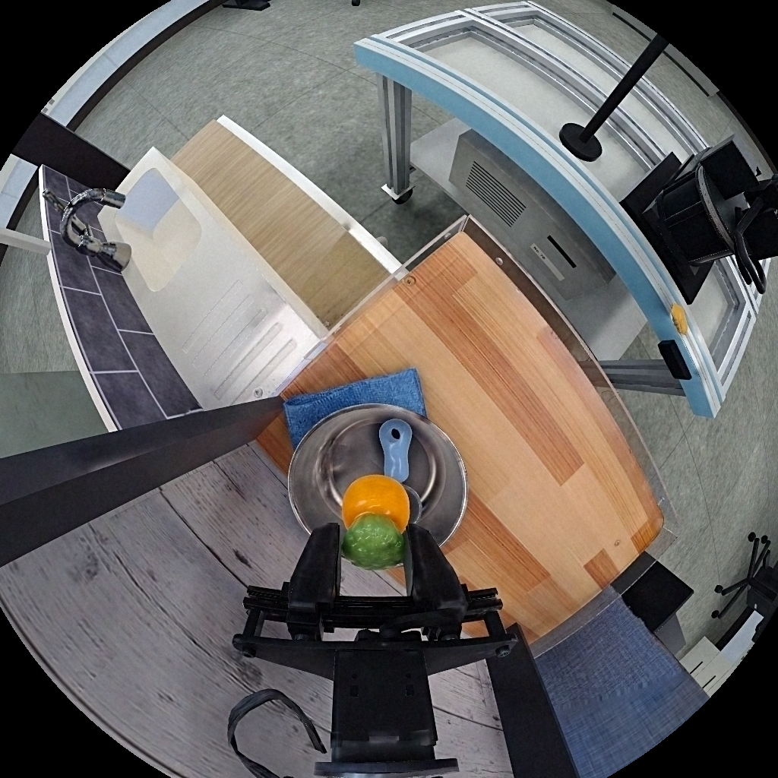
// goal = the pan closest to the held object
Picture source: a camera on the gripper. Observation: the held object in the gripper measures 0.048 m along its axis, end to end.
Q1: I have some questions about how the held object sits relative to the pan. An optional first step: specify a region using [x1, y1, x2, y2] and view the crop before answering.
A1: [220, 300, 540, 620]
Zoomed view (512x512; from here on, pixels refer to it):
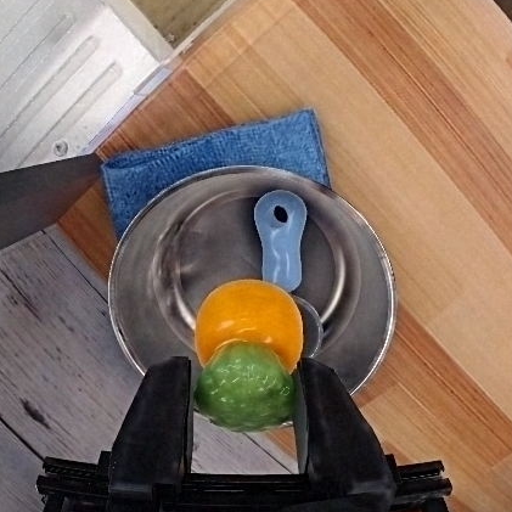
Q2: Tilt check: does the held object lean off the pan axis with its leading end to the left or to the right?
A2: left
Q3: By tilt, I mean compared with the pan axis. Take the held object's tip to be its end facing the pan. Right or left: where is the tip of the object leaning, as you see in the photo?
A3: left
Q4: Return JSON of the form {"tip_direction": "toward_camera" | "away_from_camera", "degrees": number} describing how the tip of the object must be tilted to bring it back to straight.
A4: {"tip_direction": "away_from_camera", "degrees": 13}
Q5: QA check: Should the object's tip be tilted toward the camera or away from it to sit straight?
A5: The tip should be tilted 13° away from the camera.
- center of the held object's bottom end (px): (249, 315)
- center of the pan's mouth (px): (250, 312)
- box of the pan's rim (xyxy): [115, 174, 390, 423]
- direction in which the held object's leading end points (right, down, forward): [-0.02, -0.30, 0.95]
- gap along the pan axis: 5.9 mm
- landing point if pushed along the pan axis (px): (250, 309)
